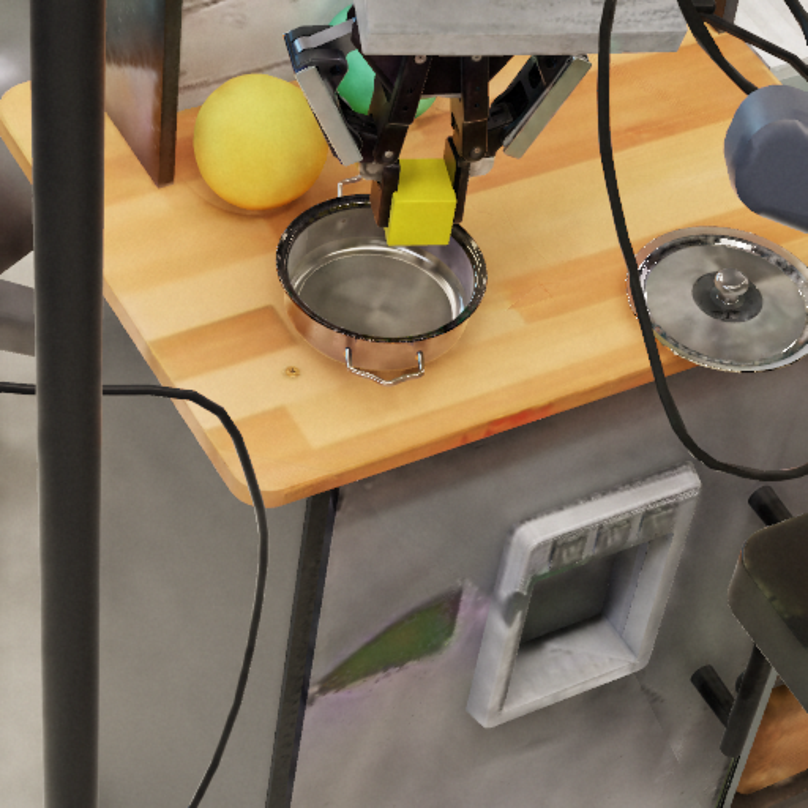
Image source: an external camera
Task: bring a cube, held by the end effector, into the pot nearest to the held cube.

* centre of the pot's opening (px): (382, 266)
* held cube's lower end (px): (413, 224)
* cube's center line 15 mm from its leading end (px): (417, 201)
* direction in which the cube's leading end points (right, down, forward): [-0.12, 0.67, 0.73]
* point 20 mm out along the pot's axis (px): (386, 235)
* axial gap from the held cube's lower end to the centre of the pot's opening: 18.8 mm
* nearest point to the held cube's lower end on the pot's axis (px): (386, 237)
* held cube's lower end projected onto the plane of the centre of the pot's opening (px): (408, 253)
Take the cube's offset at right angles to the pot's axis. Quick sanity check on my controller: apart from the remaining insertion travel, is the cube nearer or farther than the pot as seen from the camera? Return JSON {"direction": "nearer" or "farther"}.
{"direction": "farther"}
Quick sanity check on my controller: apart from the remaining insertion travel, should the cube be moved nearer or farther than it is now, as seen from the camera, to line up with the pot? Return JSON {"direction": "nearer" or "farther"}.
{"direction": "nearer"}
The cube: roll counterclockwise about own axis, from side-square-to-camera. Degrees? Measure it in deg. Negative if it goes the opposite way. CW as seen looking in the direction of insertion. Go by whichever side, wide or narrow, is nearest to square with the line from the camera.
15
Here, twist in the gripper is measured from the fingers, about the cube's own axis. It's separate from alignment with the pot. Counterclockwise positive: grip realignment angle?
+3°
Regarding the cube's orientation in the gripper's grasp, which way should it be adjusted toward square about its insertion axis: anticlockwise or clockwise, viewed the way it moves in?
Anticlockwise
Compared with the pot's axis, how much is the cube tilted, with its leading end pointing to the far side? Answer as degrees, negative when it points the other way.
1
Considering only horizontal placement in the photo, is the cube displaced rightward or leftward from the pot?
It's displaced rightward.
